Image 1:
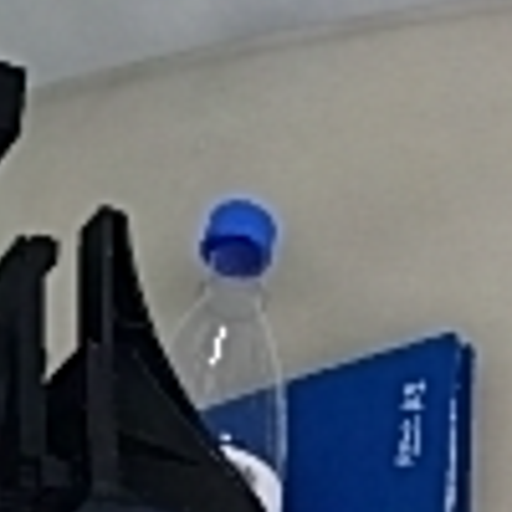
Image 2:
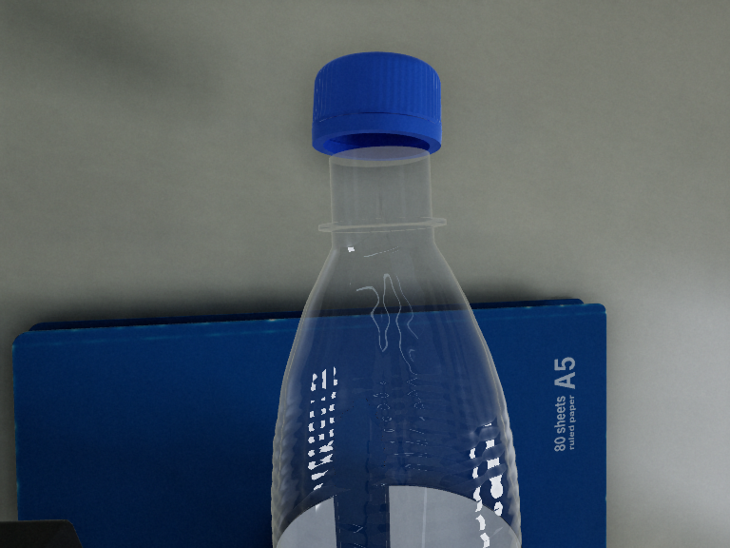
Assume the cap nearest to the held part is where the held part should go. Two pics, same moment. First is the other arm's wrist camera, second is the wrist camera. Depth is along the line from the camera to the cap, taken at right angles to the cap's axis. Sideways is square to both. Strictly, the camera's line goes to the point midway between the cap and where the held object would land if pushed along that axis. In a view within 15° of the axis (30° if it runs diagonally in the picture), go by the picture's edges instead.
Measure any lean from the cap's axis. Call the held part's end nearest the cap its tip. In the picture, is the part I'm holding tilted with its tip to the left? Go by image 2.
Yes
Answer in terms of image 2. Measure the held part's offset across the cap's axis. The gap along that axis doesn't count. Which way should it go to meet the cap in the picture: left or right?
Left
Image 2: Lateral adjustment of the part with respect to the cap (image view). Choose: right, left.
Left
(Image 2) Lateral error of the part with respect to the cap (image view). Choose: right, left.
Right
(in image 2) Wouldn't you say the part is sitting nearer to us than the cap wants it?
No
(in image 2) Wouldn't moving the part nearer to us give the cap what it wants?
Yes
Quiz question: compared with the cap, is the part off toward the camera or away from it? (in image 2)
Away from it
